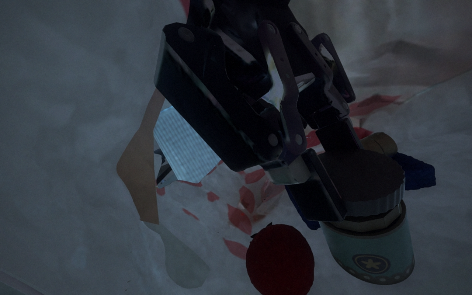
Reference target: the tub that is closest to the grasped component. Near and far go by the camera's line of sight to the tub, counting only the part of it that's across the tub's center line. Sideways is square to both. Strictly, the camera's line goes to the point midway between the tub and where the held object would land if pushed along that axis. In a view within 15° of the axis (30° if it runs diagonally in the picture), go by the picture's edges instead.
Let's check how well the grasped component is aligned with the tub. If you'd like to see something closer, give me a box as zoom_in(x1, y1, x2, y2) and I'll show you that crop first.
zoom_in(240, 100, 430, 290)
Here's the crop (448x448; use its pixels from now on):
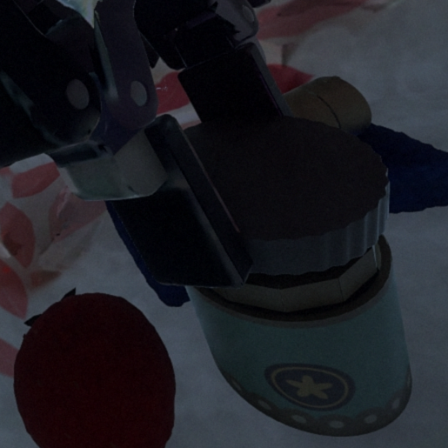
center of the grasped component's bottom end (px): (251, 196)
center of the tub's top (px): (260, 220)
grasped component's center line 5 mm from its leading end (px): (249, 180)
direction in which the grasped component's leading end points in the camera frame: [0.36, 0.85, 0.37]
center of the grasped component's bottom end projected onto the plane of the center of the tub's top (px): (257, 219)
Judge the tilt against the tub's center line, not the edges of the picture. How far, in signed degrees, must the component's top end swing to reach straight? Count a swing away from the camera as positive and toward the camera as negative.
+1.7°
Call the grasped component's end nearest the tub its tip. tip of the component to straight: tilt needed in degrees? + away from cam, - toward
-1.7°
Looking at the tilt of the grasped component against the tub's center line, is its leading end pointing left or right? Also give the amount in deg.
left, 5.5°
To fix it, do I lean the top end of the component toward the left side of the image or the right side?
Left side
